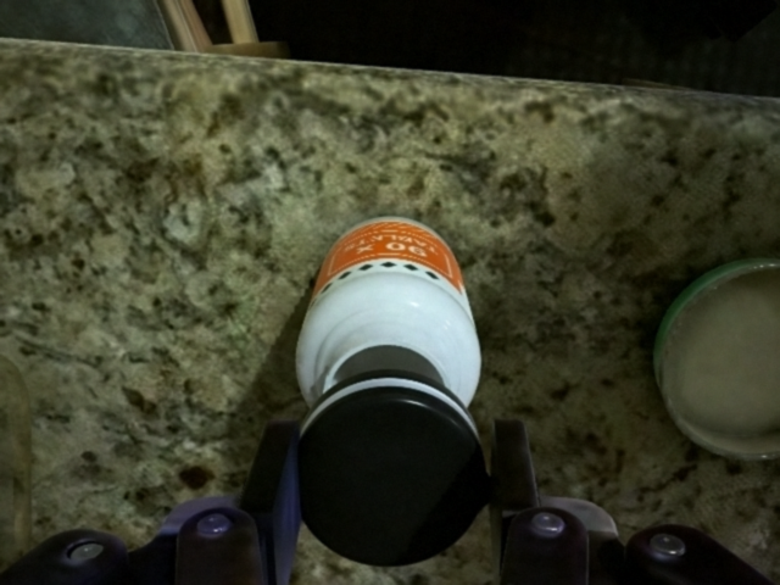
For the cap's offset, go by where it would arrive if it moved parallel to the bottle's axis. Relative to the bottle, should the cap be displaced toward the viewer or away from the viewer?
Toward the viewer
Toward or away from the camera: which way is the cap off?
Away from the camera
